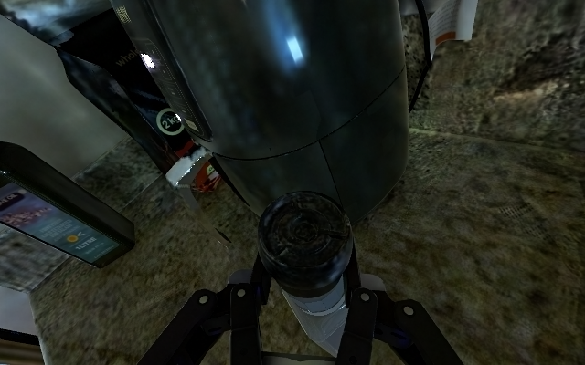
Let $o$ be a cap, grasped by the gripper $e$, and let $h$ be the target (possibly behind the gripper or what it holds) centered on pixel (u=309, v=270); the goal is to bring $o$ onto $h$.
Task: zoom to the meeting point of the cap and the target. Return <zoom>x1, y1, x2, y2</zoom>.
<zoom>220, 190, 380, 350</zoom>
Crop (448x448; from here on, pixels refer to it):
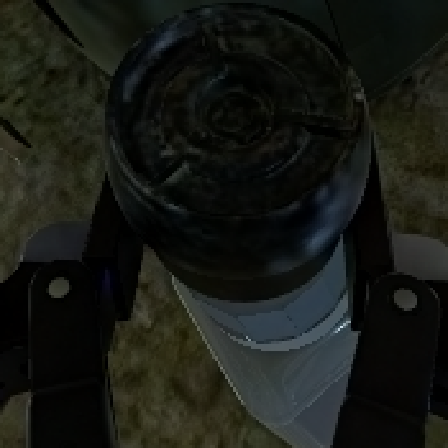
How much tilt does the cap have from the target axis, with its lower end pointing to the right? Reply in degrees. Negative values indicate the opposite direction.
-13
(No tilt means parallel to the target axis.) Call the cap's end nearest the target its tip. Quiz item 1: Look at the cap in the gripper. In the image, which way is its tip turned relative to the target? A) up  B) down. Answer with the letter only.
B
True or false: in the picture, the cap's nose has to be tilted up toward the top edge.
True
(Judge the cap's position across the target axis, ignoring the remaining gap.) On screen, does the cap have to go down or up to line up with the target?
Down
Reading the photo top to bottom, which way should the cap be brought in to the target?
Toward the bottom
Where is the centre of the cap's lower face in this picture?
[243, 200]
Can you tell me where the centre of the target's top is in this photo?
[250, 223]
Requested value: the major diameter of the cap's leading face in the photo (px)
202
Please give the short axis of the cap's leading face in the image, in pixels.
189
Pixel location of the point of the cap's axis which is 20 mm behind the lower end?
[239, 156]
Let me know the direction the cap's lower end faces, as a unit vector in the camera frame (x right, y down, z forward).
[0.08, 0.69, 0.72]
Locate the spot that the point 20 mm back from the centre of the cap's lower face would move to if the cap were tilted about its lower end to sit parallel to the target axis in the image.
[218, 160]
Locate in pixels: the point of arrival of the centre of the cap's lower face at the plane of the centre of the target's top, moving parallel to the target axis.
[249, 209]
